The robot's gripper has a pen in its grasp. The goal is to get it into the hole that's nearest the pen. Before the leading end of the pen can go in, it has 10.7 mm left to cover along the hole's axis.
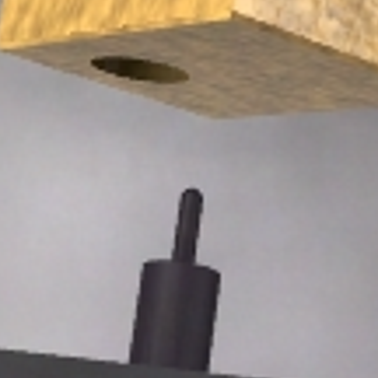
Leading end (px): (193, 188)
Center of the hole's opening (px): (140, 70)
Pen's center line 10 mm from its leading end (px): (179, 288)
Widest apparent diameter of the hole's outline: 100 px
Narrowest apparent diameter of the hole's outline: 21 px
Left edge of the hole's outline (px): (90, 62)
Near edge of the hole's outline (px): (140, 59)
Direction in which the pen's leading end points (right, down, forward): [0.13, -0.93, 0.35]
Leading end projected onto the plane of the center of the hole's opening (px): (209, 81)
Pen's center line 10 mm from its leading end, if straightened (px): (178, 290)
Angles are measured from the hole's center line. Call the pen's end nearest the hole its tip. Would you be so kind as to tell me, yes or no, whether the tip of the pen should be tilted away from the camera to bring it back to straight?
No
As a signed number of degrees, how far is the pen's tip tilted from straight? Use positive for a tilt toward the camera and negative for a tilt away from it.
-7.0°
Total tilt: 7.0 deg
